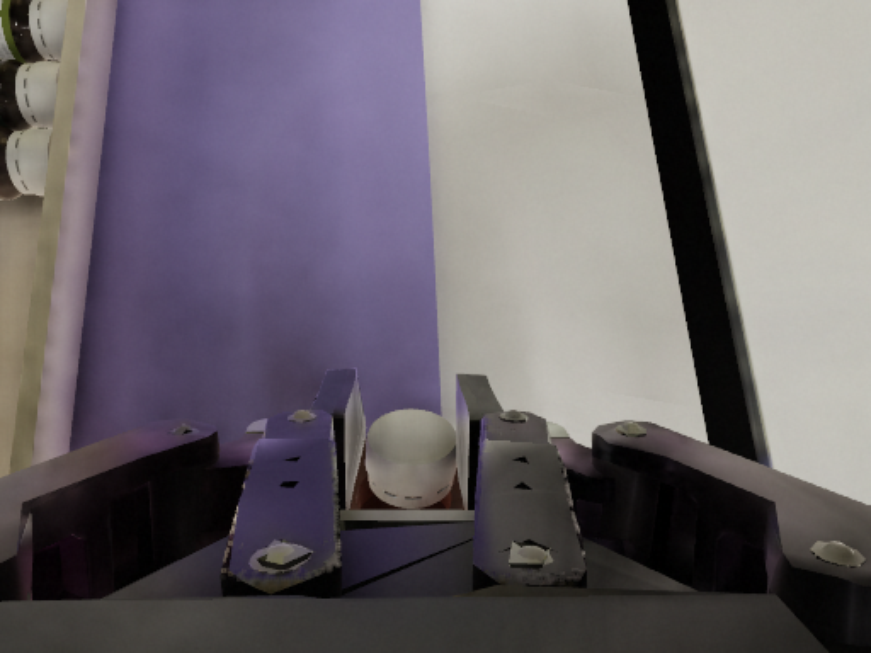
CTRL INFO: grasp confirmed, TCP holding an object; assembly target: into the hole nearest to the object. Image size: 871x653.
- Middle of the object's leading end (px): [410, 478]
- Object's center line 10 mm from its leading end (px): [411, 446]
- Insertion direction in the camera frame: [-0.04, 0.85, 0.53]
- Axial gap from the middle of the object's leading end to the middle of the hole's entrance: 2.6 mm

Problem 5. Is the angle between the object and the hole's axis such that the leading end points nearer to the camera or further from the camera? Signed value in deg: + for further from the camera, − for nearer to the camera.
-1
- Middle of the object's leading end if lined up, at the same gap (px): [404, 488]
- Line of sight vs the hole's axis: 45°

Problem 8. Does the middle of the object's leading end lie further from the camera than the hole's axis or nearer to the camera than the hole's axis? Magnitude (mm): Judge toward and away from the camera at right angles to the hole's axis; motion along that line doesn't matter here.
Further, 3.3 mm

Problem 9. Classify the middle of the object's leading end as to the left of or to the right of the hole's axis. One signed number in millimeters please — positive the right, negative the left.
1.6
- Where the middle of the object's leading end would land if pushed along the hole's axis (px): [410, 486]
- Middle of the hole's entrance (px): [403, 496]
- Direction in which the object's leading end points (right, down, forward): [-0.04, 0.86, 0.51]
